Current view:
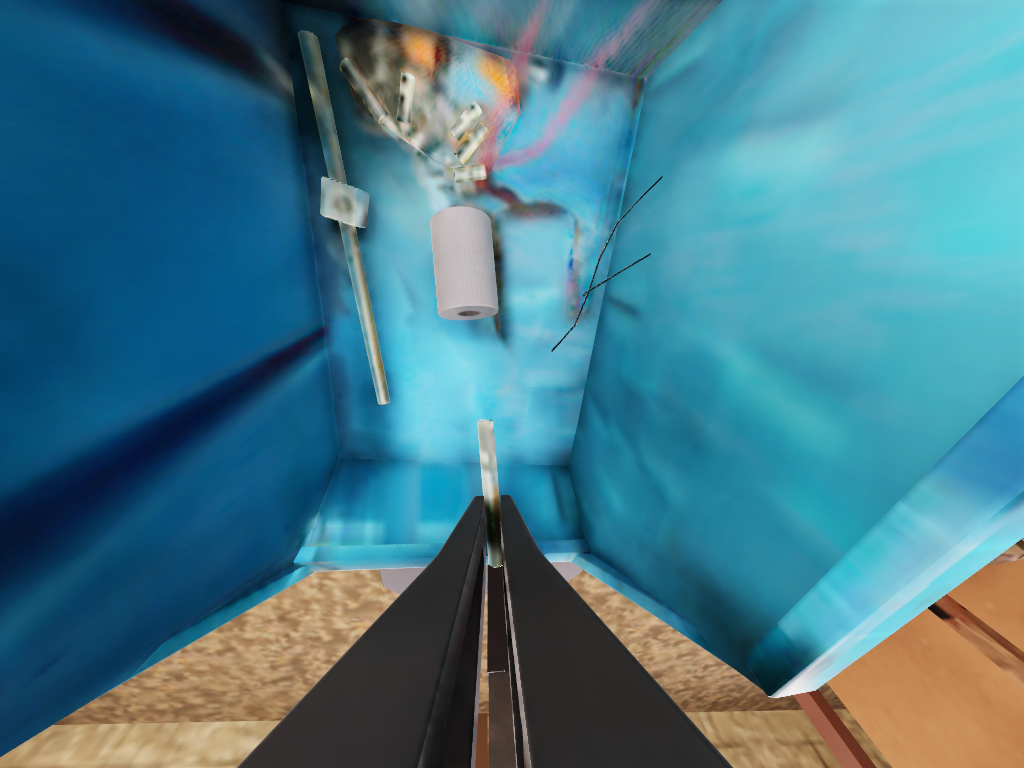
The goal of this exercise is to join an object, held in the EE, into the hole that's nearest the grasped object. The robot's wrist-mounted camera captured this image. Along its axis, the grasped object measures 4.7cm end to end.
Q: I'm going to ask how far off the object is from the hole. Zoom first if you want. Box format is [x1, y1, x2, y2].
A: [370, 270, 620, 520]
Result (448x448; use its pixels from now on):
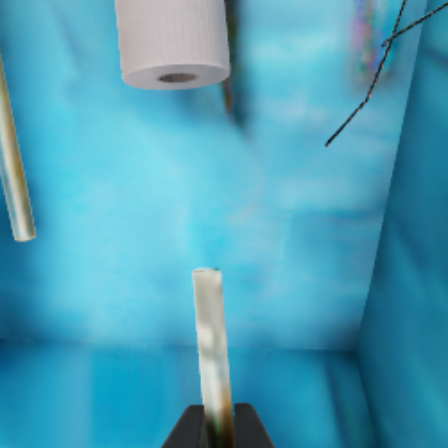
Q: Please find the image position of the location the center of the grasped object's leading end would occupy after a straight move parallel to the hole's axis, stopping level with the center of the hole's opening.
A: x=189, y=84
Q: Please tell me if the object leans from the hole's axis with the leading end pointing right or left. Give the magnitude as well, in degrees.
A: 0 degrees
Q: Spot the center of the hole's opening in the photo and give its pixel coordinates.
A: x=177, y=78
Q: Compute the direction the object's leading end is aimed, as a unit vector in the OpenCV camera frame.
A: [-0.08, -1.00, 0.01]
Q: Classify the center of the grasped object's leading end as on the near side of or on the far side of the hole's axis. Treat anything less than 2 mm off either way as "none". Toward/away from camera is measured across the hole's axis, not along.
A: far side
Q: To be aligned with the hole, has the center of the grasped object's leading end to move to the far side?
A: no
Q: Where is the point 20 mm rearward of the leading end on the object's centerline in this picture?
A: x=215, y=378
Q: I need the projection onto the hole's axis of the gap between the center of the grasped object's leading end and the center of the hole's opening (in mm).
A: 34 mm
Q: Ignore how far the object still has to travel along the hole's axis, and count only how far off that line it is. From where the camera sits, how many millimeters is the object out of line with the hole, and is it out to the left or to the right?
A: 2 mm, to the right
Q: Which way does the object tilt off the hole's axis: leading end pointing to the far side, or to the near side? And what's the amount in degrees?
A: 0 degrees
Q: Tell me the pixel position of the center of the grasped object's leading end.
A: x=206, y=268
